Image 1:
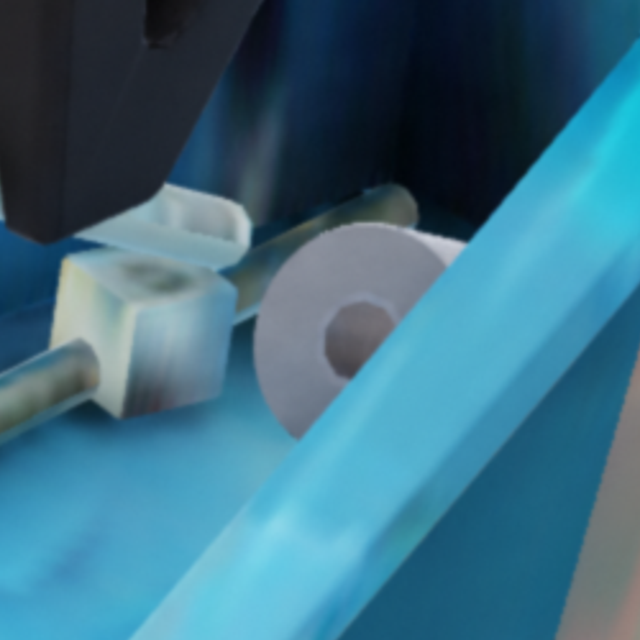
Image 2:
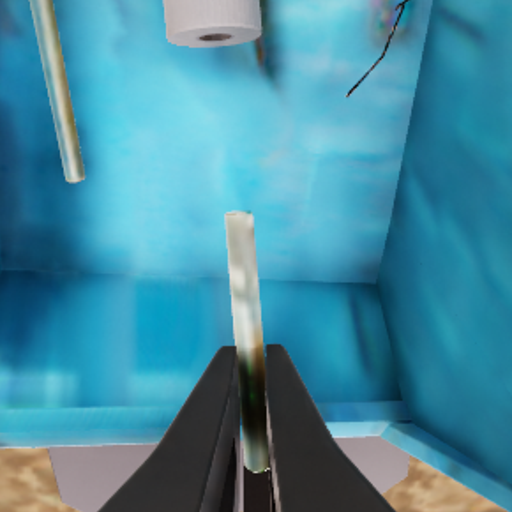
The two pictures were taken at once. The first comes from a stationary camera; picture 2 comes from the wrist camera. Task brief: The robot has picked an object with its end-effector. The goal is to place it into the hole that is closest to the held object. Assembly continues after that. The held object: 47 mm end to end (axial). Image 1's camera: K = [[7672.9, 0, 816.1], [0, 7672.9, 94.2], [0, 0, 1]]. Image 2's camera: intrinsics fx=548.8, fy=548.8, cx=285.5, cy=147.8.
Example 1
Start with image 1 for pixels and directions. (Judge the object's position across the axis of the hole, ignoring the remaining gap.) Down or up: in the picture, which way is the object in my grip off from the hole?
up

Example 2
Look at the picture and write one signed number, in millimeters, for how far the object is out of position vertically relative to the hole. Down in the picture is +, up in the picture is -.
-5.7 mm

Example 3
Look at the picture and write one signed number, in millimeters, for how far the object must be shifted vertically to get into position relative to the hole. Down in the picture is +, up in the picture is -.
+5.7 mm

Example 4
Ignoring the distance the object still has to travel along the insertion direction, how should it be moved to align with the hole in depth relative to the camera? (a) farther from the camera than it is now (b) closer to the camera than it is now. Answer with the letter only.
a

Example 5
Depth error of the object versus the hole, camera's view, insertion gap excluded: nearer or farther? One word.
nearer
